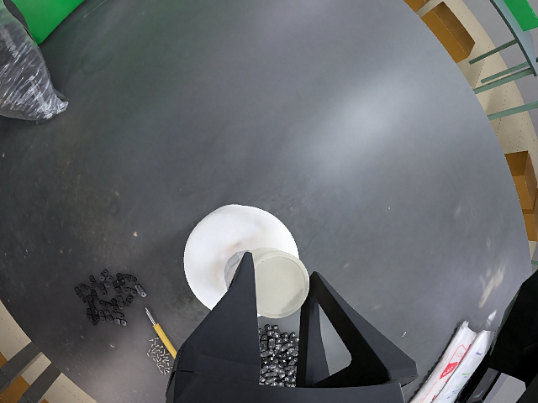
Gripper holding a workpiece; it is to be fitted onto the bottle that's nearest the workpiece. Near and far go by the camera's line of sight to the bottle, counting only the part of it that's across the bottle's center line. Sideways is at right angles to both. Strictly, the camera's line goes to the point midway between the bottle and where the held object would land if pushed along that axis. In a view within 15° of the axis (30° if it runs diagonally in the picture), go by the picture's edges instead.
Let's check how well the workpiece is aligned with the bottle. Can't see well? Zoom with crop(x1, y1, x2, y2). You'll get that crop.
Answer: crop(180, 220, 310, 350)
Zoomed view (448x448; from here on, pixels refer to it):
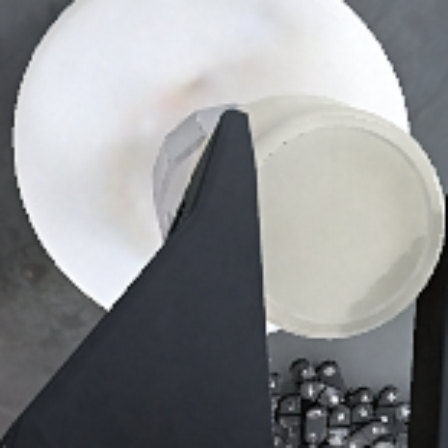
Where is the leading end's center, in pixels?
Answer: [295, 203]
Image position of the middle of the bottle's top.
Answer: [242, 209]
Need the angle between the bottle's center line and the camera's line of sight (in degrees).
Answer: 20 degrees
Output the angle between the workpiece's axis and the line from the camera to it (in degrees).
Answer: 17 degrees
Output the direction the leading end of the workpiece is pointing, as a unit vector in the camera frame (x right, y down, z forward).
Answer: [-0.26, 0.16, 0.95]
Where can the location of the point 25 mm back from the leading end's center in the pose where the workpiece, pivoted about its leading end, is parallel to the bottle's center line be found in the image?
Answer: [327, 253]
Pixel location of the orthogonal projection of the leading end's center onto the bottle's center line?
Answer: [246, 220]
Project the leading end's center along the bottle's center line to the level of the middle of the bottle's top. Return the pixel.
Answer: [288, 192]
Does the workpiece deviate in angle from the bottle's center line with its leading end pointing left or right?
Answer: Left
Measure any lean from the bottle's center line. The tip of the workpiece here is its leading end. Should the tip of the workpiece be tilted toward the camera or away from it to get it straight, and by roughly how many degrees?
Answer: Toward the camera, 7°
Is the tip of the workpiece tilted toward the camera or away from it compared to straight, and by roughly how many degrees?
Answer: Away from the camera, 7°
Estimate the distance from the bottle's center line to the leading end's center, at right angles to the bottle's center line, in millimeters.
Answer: 9 mm
